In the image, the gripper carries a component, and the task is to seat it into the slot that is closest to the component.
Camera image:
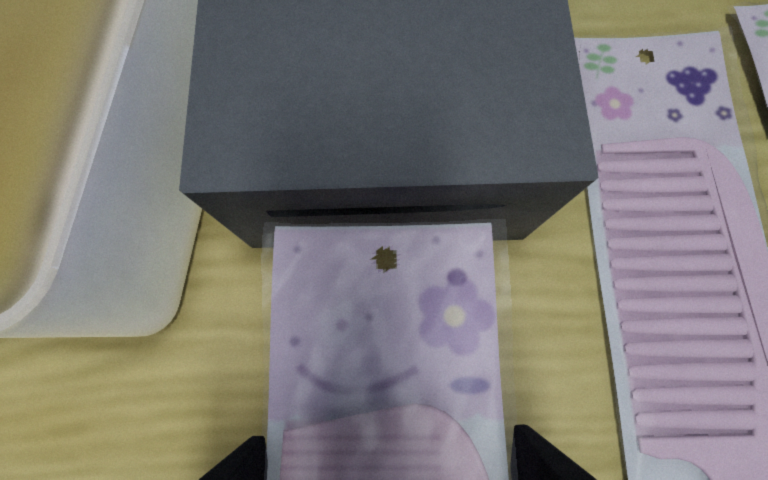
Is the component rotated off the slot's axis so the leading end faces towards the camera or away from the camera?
towards
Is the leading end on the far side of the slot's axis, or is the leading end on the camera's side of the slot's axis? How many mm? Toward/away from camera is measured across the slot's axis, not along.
2.6 mm to the camera's side
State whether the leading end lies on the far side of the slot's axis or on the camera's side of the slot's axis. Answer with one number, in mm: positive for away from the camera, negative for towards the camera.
-2.6
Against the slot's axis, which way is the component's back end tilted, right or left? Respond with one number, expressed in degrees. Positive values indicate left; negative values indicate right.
0
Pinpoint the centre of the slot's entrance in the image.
(386, 210)
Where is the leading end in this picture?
(385, 220)
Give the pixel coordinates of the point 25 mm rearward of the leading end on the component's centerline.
(387, 314)
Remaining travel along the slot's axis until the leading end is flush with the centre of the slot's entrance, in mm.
3.6 mm
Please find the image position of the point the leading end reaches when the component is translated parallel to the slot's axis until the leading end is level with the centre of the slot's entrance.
(384, 207)
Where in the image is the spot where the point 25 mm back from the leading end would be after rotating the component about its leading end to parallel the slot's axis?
(388, 314)
